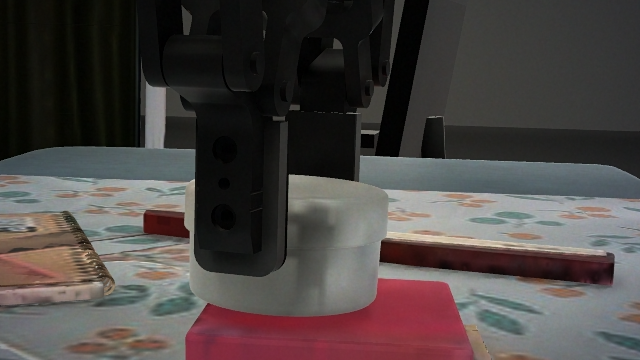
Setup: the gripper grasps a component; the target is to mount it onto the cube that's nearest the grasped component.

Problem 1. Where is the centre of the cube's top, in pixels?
(334, 304)

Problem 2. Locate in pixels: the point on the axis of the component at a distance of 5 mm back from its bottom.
(283, 275)

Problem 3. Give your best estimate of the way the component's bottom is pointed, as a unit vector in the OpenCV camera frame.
[-0.05, 0.99, 0.13]

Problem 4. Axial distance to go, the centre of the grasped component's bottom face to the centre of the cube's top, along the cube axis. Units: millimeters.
3 mm

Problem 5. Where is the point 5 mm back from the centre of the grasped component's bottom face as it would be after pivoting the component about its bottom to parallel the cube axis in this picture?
(283, 275)

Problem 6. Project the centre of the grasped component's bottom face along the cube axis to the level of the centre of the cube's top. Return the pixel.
(282, 305)

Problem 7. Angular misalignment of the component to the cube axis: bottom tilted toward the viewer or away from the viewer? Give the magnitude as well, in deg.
Toward, 1.1°

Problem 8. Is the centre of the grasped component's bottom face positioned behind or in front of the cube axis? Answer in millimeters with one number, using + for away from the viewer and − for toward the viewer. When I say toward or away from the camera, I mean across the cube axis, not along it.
-3

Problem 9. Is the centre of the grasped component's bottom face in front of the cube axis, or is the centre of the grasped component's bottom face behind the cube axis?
In front
